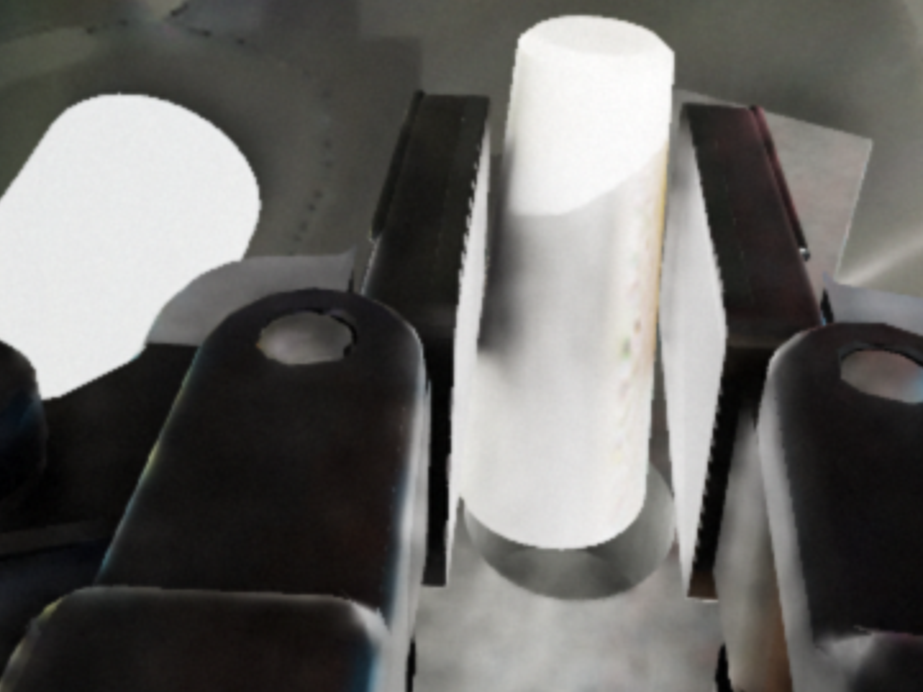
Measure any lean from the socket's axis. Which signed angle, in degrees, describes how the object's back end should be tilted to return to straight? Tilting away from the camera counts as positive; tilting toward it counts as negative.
-12°
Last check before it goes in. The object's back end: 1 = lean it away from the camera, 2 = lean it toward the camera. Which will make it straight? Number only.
2
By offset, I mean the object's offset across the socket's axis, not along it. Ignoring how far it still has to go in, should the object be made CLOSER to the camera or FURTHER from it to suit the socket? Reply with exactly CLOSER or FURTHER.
FURTHER
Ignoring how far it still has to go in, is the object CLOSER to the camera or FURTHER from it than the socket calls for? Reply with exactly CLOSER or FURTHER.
CLOSER
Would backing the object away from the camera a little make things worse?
No
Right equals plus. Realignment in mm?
2.1 mm
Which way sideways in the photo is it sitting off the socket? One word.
left
